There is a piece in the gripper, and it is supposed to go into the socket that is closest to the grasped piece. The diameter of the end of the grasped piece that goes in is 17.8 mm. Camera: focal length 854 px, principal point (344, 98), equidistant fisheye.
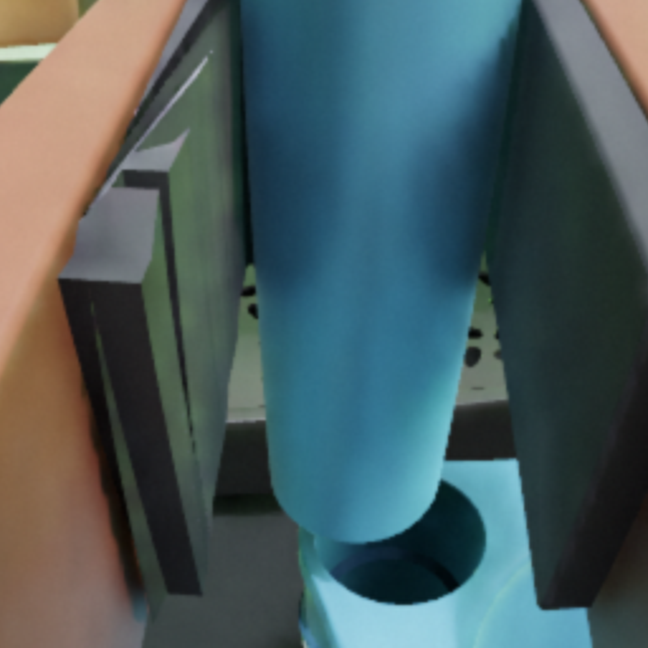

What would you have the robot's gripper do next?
Tilt the piece's rear end 2.4° away from the viewer, pivoting on its bottom. Shift the piece 5.6 mm to the right. Then push it straight in.
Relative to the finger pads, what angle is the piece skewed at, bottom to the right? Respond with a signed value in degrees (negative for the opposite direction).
-0.4
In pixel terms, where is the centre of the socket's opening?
(400, 532)
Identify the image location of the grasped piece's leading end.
(354, 479)
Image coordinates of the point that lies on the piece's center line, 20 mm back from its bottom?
(361, 349)
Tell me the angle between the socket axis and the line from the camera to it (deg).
35.4°
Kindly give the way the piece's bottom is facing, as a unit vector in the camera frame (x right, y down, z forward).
[-0.03, 0.88, 0.47]
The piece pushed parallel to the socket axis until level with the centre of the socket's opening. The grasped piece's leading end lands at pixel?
(351, 531)
